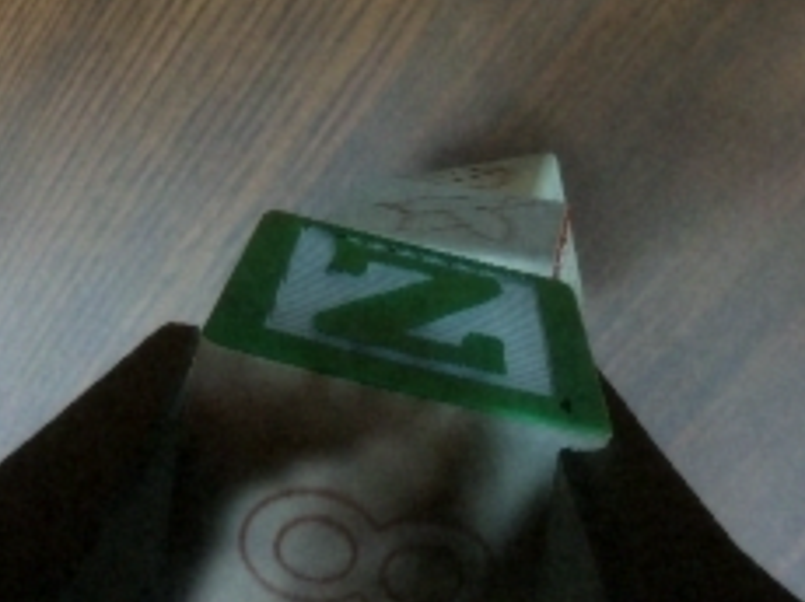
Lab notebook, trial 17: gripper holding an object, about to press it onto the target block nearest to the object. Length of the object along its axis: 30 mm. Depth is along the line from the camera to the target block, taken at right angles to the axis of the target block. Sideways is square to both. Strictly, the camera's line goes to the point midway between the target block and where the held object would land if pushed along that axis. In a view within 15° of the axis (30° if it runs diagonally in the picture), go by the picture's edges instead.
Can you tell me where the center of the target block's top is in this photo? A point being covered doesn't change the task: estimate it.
[423, 352]

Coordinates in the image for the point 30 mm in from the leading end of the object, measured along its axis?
[358, 555]

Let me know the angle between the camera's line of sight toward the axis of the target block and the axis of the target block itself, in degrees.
25°

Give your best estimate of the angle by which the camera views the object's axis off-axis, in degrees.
27°

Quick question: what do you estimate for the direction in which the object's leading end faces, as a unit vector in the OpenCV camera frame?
[0.06, -0.14, 0.99]

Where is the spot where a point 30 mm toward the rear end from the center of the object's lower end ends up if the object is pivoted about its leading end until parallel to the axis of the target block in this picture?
[294, 540]

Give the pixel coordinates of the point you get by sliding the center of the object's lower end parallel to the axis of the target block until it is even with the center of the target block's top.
[438, 278]

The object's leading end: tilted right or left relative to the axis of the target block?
left

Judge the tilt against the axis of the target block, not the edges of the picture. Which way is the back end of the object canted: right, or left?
It's canted right.

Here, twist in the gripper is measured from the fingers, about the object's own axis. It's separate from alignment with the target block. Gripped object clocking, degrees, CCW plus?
-9°

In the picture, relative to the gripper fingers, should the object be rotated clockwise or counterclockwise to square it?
It should be rotated counterclockwise.

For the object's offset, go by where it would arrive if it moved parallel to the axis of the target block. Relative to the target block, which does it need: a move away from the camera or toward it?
away

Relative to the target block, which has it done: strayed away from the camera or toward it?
toward

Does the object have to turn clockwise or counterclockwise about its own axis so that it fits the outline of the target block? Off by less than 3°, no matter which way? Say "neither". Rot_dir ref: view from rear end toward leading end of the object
counterclockwise

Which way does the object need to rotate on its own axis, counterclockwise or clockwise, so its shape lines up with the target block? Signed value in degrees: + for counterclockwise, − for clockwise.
9
